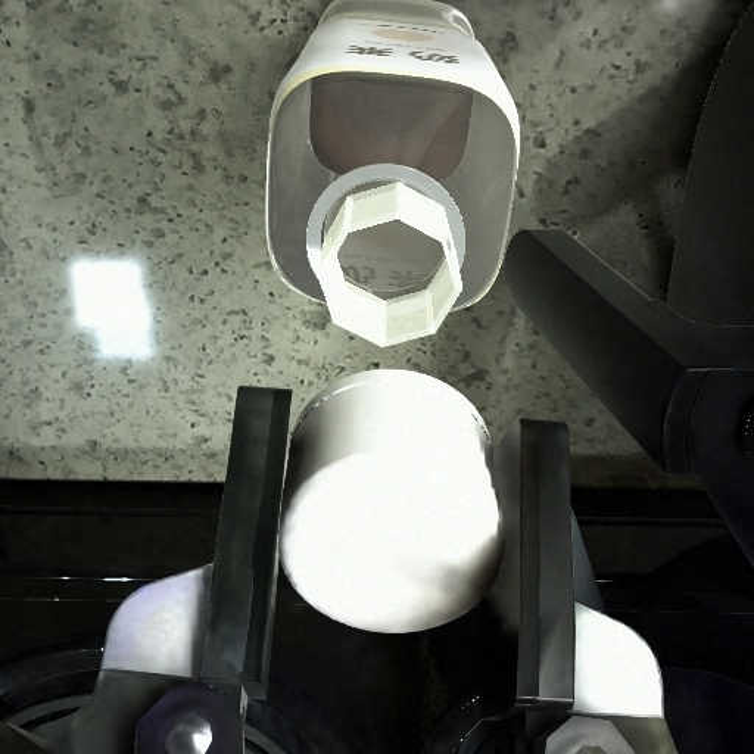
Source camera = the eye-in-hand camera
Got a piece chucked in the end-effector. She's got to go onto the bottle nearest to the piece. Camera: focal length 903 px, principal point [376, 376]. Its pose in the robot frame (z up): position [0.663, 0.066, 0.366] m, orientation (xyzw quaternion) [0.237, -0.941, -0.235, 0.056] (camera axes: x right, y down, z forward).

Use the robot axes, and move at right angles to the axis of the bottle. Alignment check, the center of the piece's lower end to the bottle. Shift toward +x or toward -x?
+x
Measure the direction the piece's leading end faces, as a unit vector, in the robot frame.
[0.00, -0.01, -1.00]
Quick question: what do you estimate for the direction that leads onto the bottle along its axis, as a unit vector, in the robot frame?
[0.00, 0.00, -1.00]
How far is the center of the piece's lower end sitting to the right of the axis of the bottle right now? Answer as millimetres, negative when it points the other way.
0
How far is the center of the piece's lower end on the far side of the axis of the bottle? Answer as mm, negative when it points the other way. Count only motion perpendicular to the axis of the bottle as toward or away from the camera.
15
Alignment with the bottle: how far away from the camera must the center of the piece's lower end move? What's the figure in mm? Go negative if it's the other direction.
-15
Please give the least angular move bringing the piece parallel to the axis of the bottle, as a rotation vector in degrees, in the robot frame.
[1, 0, 0]
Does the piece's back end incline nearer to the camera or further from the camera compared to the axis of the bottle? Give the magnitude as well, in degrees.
1 degree further
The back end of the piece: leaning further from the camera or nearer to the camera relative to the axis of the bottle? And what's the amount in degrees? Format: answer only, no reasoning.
1 degree further
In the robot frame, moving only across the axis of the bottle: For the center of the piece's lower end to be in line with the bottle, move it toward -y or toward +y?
-y
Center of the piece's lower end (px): [391, 456]
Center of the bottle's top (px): [390, 282]
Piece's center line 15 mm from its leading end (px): [391, 516]
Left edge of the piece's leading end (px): [288, 457]
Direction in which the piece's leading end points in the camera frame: [0.01, -0.48, 0.88]
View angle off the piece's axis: 34 degrees
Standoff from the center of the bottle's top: 35 mm
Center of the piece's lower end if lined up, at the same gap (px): [392, 372]
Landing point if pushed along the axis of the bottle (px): [389, 354]
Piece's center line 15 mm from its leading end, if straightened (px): [392, 515]
